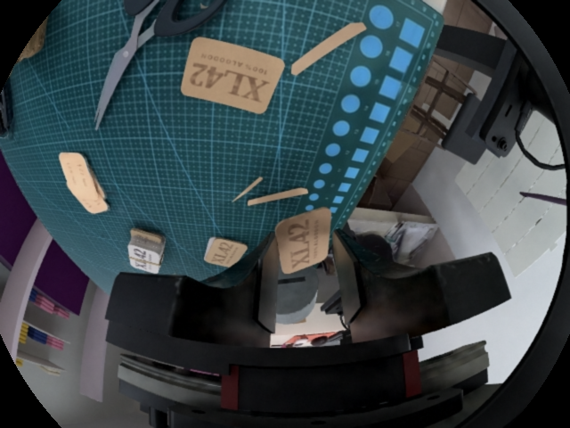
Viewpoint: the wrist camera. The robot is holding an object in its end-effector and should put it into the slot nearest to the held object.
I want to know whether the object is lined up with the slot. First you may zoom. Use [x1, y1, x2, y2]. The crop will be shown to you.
[240, 170, 380, 310]
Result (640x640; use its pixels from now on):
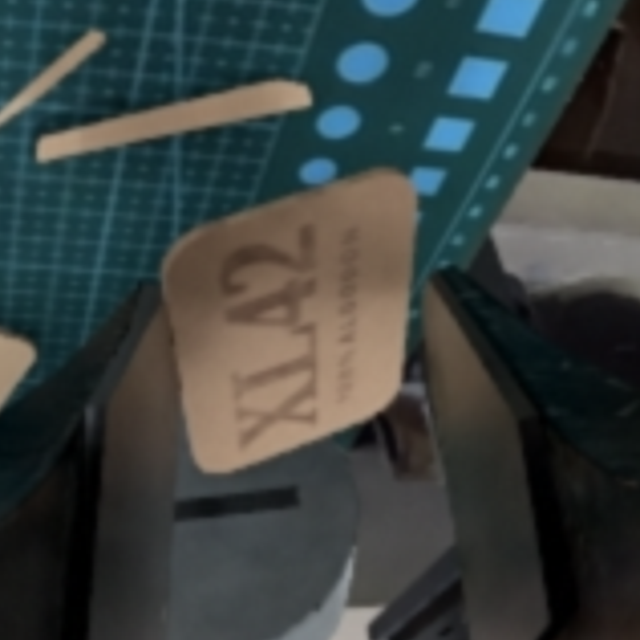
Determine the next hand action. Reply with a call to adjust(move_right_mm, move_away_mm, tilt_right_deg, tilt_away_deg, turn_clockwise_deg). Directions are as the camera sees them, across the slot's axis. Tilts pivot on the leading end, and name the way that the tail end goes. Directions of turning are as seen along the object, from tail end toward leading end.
adjust(-20.7, 4.0, 0, -7, 16)
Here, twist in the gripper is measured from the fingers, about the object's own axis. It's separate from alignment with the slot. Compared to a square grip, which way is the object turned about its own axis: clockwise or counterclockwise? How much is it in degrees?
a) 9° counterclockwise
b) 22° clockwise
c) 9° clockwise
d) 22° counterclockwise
d
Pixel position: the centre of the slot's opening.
(201, 508)
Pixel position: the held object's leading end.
(299, 441)
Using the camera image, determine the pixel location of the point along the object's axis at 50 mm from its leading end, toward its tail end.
(294, 246)
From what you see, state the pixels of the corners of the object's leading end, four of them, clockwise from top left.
(211, 469), (379, 405), (383, 412), (215, 477)
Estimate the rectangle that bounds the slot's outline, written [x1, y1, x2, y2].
[101, 485, 302, 528]
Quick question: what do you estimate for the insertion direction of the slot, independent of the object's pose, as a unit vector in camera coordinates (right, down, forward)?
[0.08, 0.66, 0.75]
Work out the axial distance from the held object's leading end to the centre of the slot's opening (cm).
3.48 cm
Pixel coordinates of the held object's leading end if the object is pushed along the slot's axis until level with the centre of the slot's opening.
(298, 515)
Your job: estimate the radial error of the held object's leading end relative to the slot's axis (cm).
2.11 cm
